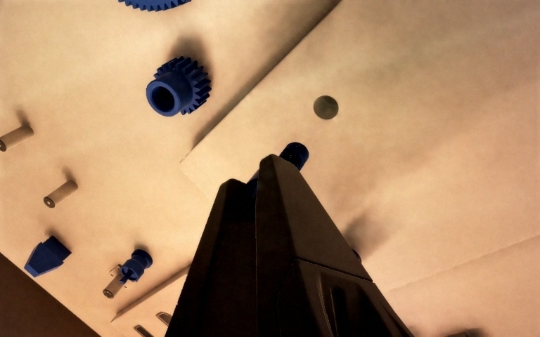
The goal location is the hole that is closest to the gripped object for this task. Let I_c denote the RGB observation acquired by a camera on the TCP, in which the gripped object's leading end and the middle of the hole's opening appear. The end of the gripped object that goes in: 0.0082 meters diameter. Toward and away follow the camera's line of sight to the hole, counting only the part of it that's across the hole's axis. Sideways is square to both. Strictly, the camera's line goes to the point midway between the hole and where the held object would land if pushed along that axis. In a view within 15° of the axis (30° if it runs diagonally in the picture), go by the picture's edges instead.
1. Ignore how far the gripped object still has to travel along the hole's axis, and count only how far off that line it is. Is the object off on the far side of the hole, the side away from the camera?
Yes
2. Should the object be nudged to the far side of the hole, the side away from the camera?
No
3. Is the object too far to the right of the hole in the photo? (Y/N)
N
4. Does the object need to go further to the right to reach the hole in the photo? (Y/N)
Y
